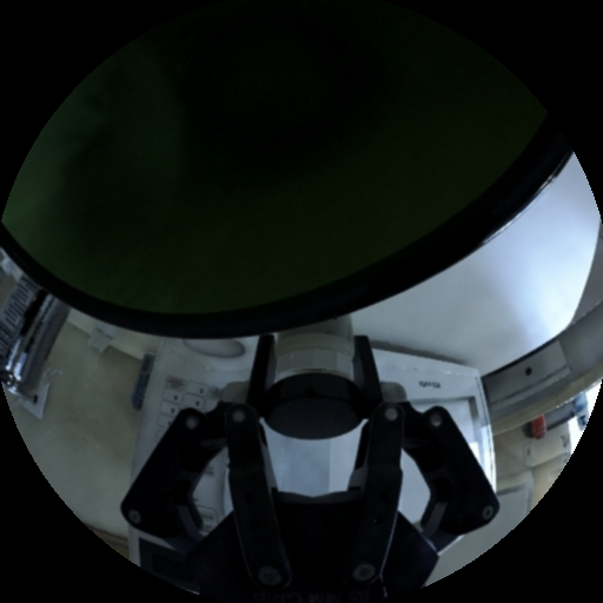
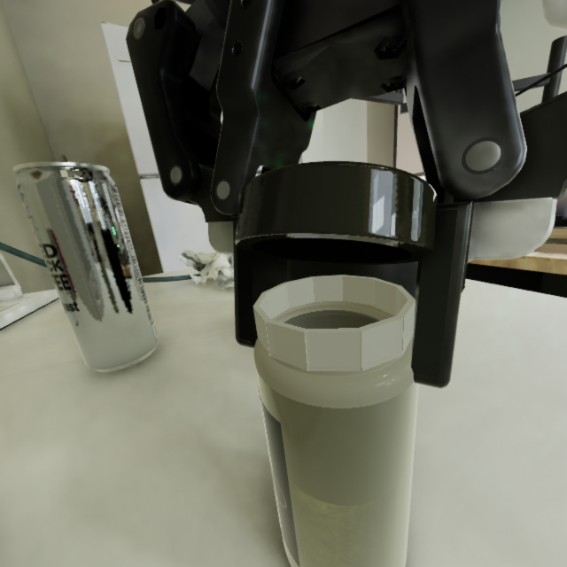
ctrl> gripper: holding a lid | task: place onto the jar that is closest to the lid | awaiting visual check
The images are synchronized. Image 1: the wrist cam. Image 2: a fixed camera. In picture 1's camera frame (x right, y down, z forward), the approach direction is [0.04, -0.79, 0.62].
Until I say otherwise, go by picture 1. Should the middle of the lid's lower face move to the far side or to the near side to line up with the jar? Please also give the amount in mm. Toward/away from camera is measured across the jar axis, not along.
0.6 mm to the far side

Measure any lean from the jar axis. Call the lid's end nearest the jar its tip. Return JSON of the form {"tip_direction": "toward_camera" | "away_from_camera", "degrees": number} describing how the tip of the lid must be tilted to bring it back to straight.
{"tip_direction": "toward_camera", "degrees": 20}

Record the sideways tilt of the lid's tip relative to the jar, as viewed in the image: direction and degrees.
Left, 2°
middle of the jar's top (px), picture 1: [314, 380]
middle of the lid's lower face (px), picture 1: [313, 401]
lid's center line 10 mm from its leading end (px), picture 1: [314, 419]
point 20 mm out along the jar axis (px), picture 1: [313, 420]
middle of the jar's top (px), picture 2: [329, 295]
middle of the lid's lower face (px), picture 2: [327, 254]
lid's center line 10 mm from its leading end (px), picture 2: [330, 213]
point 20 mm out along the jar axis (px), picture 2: [325, 214]
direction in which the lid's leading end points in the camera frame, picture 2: [-0.08, 1.00, -0.01]
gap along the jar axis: 10.7 mm
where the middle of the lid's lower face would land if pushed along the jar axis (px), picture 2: [329, 294]
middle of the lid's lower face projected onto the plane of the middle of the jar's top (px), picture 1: [314, 380]

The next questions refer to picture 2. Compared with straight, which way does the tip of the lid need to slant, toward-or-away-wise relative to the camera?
Away from the camera
